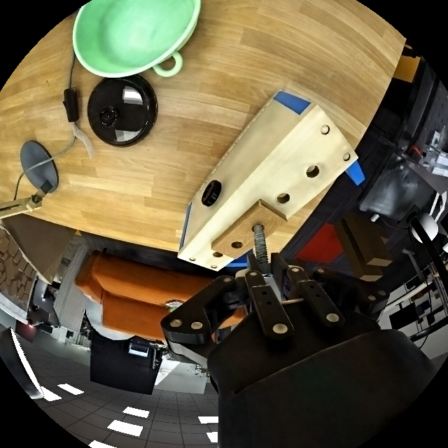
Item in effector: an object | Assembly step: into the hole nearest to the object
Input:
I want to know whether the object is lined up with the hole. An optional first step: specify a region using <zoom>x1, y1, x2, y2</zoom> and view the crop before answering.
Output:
<zoom>200, 160, 300, 260</zoom>
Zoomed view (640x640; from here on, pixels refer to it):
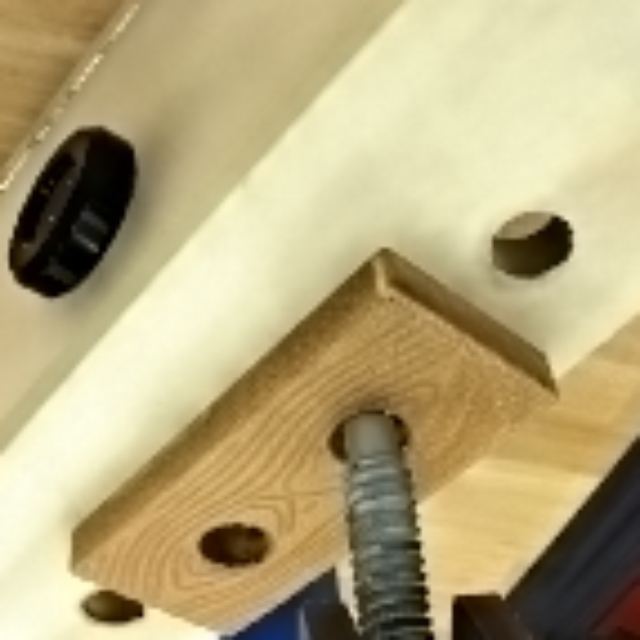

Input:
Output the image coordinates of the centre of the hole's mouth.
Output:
(370, 440)

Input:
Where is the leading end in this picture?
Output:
(369, 424)

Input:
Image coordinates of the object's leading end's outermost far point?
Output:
(371, 436)

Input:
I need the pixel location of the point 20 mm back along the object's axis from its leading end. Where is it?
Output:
(384, 539)

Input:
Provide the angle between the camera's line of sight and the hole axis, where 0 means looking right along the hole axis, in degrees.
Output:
49

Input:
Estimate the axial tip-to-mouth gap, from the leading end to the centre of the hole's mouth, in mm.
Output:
2.5

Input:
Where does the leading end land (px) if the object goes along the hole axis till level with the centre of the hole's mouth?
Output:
(367, 412)

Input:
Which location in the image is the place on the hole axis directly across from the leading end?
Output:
(371, 451)

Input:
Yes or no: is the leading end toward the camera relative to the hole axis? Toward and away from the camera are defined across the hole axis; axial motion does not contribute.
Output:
Yes

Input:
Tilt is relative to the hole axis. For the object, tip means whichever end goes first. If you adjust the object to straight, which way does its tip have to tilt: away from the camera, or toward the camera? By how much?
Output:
Away from the camera, 13 degrees

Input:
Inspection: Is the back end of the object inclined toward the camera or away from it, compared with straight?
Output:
The back end is inclined 13° away from the camera.

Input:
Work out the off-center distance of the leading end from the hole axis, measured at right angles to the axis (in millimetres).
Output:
6.7
